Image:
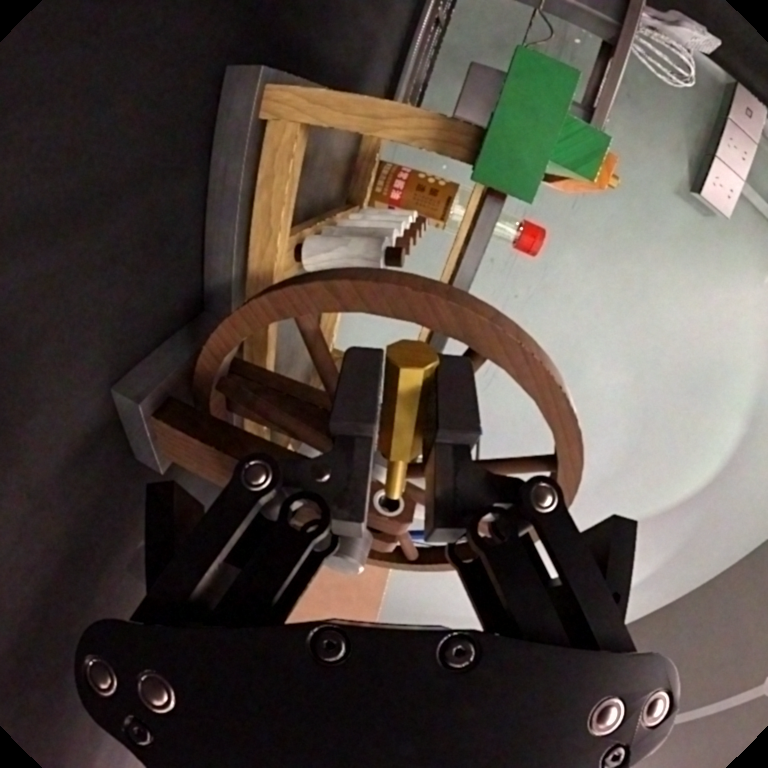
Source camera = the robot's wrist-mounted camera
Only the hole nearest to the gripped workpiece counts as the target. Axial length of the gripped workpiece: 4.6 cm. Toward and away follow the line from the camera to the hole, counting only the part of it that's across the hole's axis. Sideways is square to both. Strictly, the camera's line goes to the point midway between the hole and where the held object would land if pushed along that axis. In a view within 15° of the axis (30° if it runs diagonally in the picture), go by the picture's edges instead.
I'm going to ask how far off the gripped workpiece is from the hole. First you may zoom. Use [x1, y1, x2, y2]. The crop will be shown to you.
[350, 390, 480, 520]
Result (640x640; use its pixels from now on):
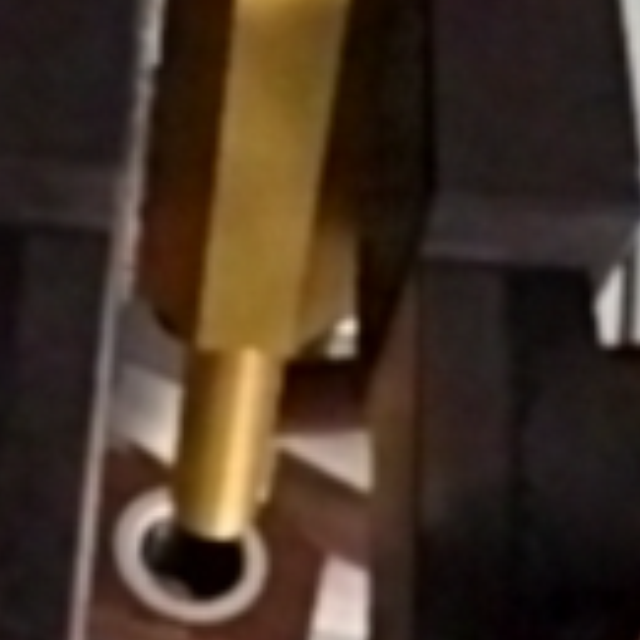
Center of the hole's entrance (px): (190, 553)
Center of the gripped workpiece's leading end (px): (212, 508)
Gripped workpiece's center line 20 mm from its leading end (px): (245, 274)
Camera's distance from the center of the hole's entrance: 10.3 cm
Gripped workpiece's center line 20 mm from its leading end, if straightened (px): (315, 287)
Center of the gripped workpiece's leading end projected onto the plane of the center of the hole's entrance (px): (190, 554)
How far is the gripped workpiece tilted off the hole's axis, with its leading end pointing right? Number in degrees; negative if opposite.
9
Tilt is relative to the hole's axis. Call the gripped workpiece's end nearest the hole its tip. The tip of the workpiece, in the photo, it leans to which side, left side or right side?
right
